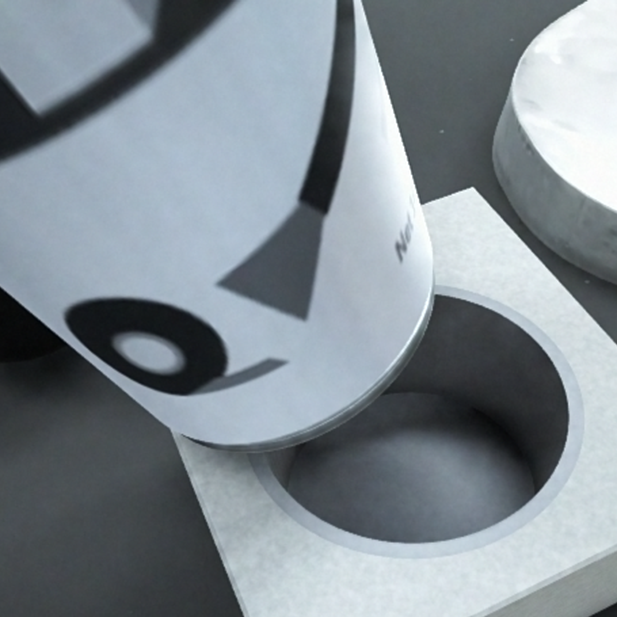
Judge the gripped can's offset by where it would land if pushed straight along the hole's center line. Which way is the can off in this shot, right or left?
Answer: It's off to the left.
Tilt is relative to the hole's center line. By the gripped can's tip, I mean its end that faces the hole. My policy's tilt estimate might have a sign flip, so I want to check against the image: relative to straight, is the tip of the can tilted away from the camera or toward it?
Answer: The tip is tilted away from the camera.
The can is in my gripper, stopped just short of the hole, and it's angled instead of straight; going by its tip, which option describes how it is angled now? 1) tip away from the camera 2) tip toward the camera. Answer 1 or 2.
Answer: 1
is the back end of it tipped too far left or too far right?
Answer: left
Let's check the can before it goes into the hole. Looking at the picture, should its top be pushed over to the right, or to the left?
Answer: Right
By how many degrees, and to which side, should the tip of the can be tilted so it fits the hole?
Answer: 16° to the left
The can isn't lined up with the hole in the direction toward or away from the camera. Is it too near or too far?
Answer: Too far
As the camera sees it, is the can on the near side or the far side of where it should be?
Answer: the far side
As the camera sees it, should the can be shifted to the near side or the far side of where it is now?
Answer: the near side
